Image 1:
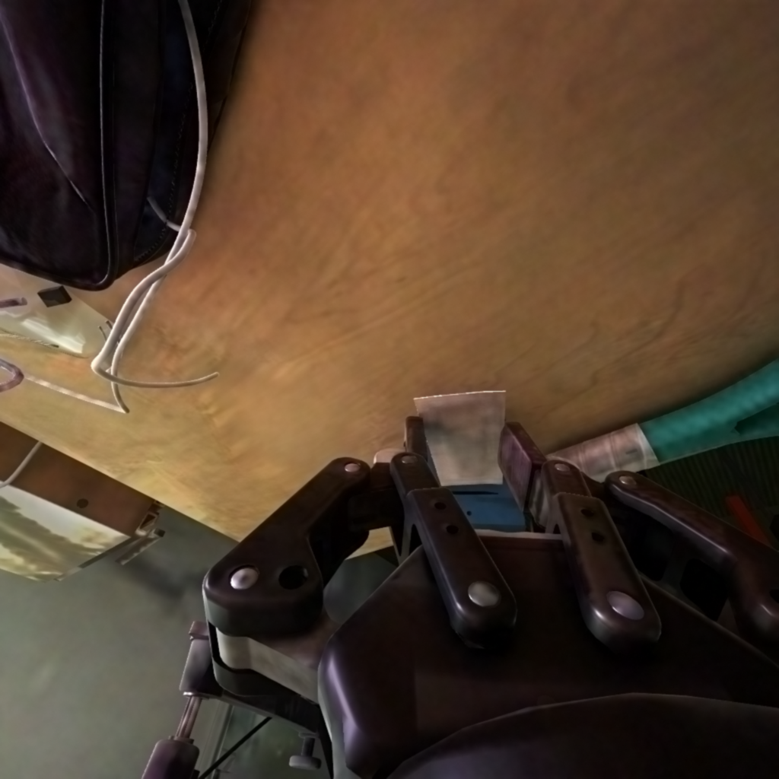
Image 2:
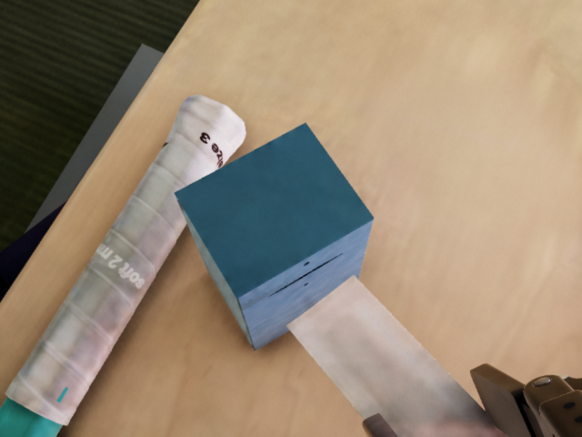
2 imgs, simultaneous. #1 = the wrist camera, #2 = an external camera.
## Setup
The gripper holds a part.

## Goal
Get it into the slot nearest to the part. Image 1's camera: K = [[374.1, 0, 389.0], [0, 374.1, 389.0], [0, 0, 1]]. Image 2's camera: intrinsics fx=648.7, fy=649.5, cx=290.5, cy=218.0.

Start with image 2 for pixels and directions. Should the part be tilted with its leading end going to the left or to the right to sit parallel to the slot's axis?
Right

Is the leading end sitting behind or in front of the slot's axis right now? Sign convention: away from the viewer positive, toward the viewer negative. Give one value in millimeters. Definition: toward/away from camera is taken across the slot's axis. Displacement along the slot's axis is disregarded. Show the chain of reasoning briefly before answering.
Image 2: leading end at [320, 300], slot at [306, 274]
Image 1: leading end at [471, 484], slot at [467, 493]
Let g be the gap along the axis, d the offset away from image 2's camera, and s the offset to the right in image 2
s ≈ -0.8 mm
In image 2 it looks 12.0 mm out along the axis: 0.96 g + 0.26 d = 12.0
In image 1 it looks 5.1 mm out along the axis: 0.55 g + 0.8 d - 0.24 s = 5.1
Solving: g = 13.3 mm, d = -3.0 mm
Answer: -3.0

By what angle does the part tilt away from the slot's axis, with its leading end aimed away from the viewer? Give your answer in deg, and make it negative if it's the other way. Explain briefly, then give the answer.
If it were straight, the part would be seen about 77° from end-on
It's seen about 66° from end-on
Its back end leans 77 - 66 = 11° toward the viewer, so its leading end points away from the viewer
Answer: 11

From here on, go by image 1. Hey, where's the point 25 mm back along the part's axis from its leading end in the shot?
[468, 467]

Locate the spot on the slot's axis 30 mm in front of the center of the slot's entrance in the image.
[469, 463]

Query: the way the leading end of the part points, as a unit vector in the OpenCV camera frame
[0.23, 0.57, 0.79]

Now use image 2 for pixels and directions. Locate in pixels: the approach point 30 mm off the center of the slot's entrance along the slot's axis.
[344, 334]

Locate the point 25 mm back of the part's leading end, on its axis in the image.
[359, 343]

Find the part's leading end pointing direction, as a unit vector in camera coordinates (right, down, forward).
[-0.59, -0.62, 0.52]

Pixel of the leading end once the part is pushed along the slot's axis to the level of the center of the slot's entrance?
[303, 274]

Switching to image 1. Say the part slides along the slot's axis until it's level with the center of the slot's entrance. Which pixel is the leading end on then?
[470, 497]
